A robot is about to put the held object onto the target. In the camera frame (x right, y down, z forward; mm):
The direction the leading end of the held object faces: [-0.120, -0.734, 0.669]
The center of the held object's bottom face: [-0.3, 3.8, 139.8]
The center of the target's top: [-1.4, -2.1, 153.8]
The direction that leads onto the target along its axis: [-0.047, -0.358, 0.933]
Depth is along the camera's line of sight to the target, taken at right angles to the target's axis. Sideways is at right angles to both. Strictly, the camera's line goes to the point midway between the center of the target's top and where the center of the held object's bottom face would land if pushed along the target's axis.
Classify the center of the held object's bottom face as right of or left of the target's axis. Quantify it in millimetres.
0 mm

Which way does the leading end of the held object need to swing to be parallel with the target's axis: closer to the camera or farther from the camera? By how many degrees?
Farther, 27°

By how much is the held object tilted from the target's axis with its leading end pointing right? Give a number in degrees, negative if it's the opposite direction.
-2

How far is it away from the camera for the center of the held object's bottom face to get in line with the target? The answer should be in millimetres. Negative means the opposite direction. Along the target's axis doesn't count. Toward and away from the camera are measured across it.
0
